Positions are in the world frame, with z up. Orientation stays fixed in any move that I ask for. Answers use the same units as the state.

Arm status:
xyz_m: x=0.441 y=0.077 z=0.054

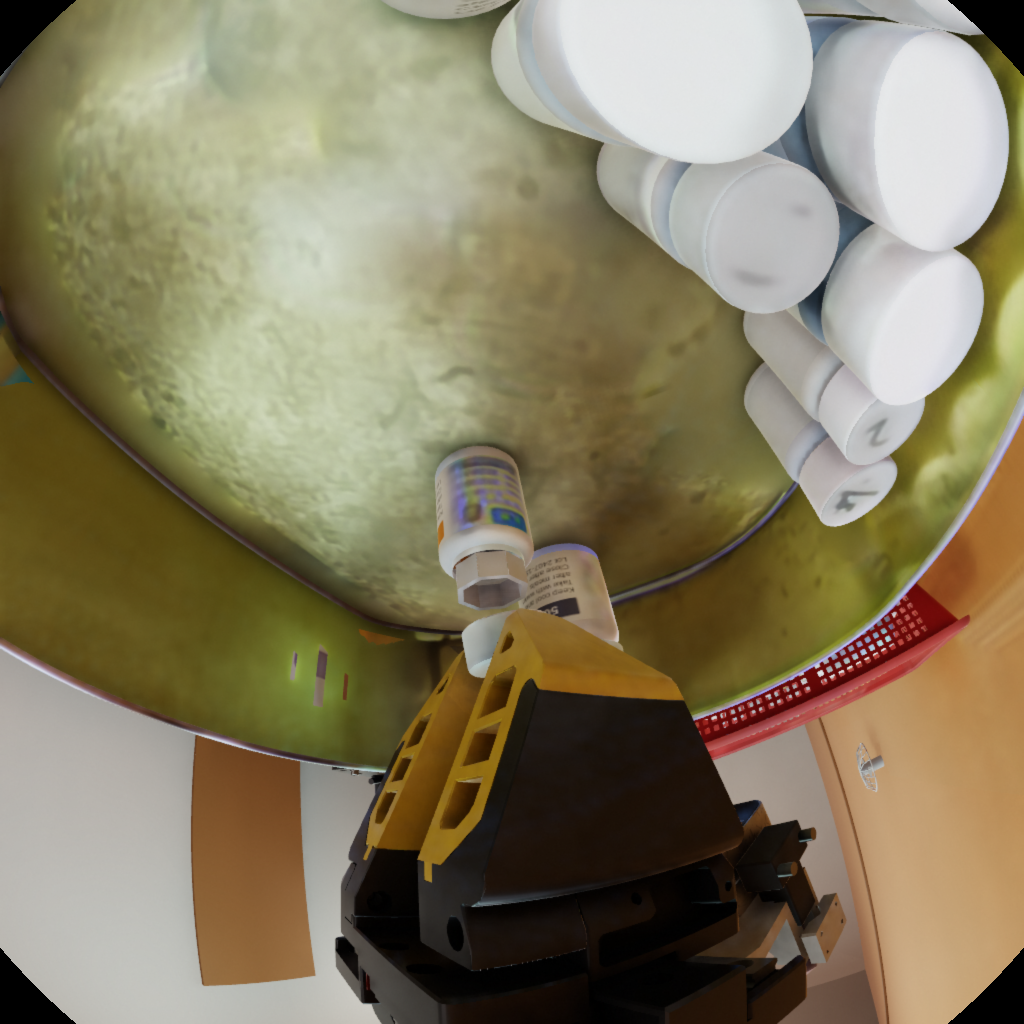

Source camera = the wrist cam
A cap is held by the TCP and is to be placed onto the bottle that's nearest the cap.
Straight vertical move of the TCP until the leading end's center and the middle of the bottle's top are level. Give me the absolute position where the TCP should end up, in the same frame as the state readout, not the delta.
x=0.441 y=0.077 z=0.049

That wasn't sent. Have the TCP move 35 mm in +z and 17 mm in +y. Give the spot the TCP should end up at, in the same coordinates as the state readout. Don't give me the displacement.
x=0.441 y=0.094 z=0.089
